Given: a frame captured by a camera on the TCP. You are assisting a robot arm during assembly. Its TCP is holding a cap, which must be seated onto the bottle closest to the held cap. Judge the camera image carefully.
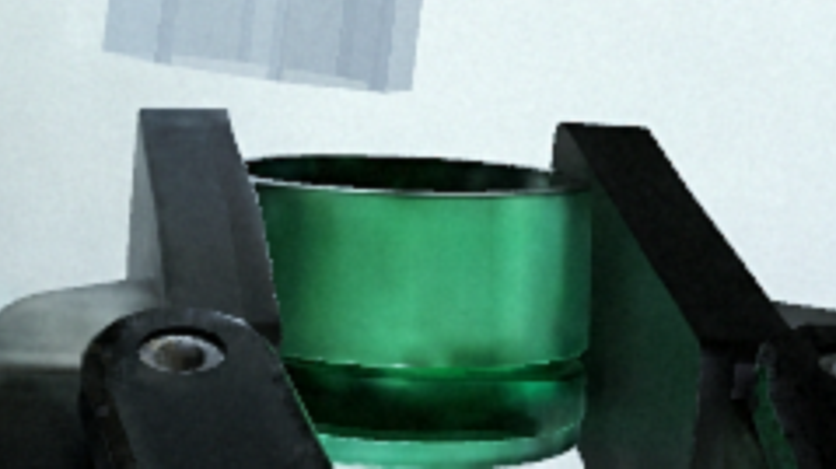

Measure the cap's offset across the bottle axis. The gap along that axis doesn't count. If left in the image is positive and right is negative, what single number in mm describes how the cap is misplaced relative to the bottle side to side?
-12.1 mm
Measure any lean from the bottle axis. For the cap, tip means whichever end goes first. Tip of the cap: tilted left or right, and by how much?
Left by 6°
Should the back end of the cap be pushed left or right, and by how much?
Left, 6°
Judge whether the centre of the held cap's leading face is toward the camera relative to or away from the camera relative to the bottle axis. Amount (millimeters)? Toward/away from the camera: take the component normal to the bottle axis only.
Can't tell exactly from this view: somewhere between 7.0 mm toward and 14.0 mm away. I'd look again from closer, or from another side.
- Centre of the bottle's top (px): x=256, y=71
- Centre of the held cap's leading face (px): x=397, y=171
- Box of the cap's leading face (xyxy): [205, 153, 593, 193]
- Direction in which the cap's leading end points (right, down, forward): [0.03, -1.00, 0.06]
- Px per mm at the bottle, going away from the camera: 0.7
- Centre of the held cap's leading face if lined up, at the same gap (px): x=247, y=147
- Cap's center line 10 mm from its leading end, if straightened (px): x=382, y=298
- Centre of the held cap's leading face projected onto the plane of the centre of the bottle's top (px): x=407, y=93
